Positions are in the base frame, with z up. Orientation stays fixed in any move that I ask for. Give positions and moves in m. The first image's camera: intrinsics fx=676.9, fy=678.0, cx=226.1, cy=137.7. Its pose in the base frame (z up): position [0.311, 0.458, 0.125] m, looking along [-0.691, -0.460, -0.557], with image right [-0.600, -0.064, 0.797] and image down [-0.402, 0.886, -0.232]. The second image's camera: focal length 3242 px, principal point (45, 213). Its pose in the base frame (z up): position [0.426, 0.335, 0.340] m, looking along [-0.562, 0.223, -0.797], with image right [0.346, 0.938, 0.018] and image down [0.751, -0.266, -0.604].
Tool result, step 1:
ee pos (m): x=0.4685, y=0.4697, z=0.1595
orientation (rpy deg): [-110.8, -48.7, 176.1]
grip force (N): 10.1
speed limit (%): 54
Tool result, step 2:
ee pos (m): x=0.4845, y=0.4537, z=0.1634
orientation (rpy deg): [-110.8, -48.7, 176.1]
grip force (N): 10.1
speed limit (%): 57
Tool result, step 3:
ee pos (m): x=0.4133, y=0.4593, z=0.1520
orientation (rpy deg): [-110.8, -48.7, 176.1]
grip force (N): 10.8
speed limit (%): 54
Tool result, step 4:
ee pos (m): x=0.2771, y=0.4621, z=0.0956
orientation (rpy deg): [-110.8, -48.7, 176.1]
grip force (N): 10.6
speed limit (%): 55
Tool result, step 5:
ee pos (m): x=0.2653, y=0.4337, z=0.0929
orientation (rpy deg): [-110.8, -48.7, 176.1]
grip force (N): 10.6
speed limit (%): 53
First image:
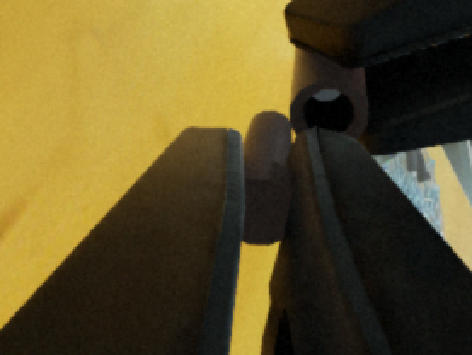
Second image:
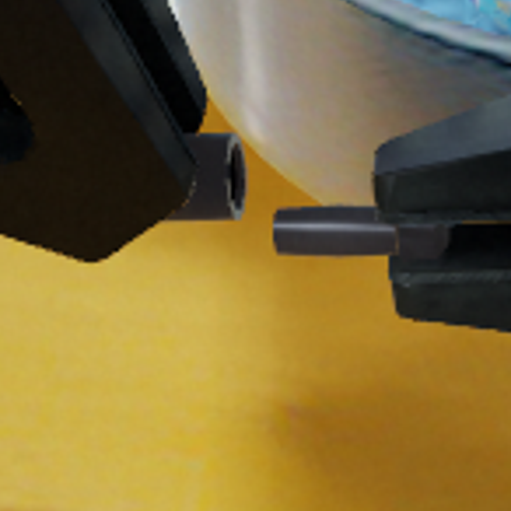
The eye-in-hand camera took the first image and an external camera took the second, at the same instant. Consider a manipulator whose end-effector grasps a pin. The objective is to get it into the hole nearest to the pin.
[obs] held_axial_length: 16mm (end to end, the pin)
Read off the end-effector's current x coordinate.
0.2653 m
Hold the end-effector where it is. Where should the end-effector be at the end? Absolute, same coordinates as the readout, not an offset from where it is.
x=0.2653, y=0.4337, z=0.0929
